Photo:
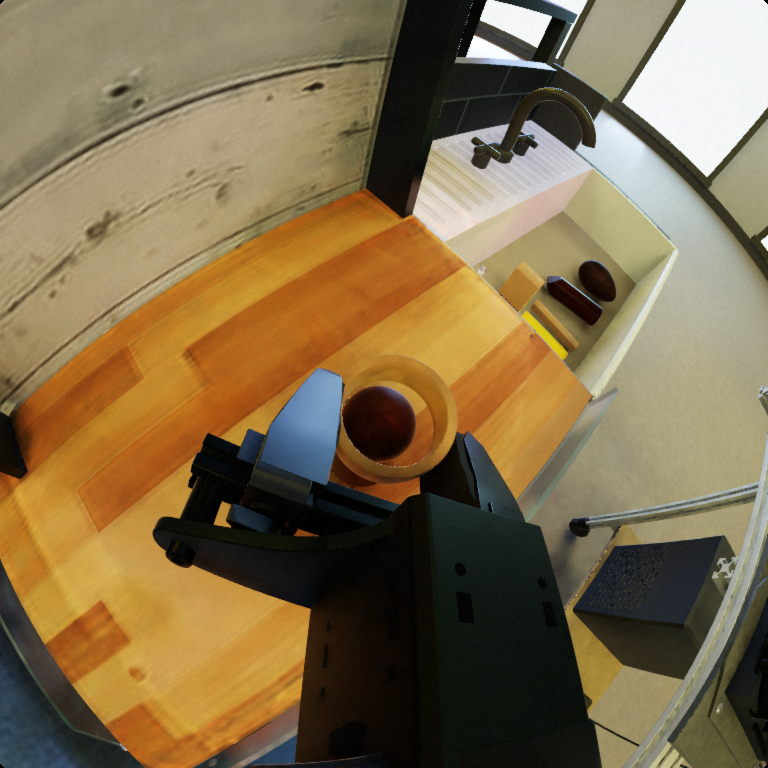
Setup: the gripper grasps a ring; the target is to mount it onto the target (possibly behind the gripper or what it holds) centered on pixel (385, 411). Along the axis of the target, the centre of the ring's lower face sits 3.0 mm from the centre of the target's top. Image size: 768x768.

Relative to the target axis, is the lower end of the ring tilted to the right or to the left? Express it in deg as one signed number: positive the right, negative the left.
0

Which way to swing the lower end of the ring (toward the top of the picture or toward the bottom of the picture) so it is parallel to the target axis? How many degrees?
Down, 1 degree

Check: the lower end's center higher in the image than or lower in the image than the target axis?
Lower

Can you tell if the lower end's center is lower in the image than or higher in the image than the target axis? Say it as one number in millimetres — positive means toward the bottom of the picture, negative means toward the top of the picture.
+6.0
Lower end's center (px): (387, 425)
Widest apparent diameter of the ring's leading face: 116 px
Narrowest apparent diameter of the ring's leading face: 110 px
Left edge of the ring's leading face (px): (328, 422)
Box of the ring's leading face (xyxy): [328, 371, 442, 484]
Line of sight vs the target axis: 21 degrees
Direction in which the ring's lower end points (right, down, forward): [-0.17, 0.36, 0.92]
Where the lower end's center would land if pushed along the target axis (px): (385, 427)
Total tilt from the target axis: 1 degree
